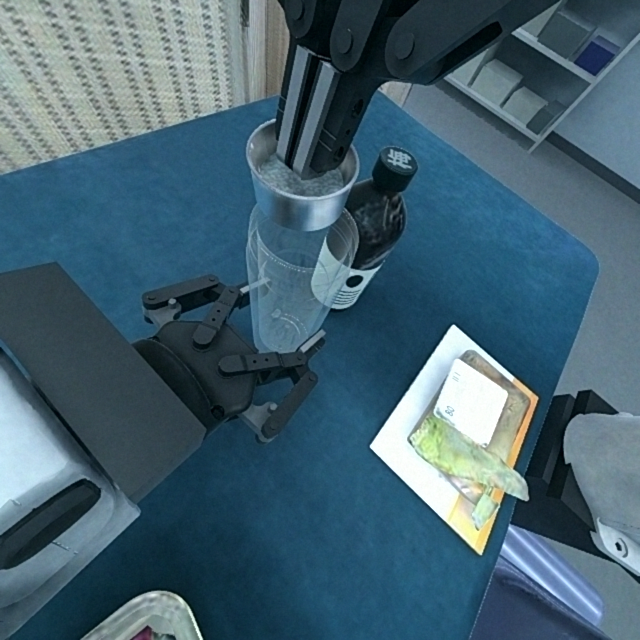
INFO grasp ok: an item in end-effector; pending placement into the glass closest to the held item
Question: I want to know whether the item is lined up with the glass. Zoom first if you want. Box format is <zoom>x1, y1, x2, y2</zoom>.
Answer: <zoom>220, 140, 410, 330</zoom>
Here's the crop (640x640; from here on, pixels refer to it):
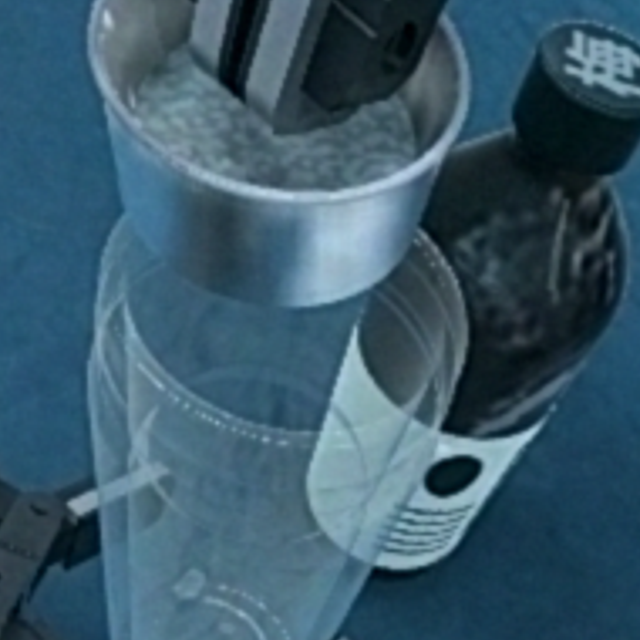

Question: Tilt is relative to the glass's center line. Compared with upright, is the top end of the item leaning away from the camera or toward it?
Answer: toward

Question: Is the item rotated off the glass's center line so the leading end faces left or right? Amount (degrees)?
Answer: Right, 3°

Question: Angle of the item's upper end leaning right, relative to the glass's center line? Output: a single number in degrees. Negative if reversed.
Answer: -3

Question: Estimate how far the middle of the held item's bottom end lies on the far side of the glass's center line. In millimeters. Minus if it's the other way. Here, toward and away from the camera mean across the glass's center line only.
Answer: +10

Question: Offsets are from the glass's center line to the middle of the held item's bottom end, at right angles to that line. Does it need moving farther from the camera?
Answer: No.

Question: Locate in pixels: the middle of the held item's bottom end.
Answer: (273, 183)

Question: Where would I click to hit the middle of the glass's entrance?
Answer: (292, 292)

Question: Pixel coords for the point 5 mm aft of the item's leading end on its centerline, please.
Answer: (275, 156)

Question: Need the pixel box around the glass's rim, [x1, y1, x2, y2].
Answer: [122, 174, 447, 429]

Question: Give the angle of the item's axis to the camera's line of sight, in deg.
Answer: 47°

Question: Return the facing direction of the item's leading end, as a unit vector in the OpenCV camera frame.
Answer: [-0.15, 0.34, 0.93]

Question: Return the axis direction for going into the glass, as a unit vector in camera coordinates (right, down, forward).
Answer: [-0.21, 0.40, 0.89]

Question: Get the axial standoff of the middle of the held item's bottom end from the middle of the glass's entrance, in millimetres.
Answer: 11 mm

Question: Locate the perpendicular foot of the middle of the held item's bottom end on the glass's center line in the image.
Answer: (304, 238)

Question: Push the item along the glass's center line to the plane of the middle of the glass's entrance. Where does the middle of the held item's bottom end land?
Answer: (263, 240)
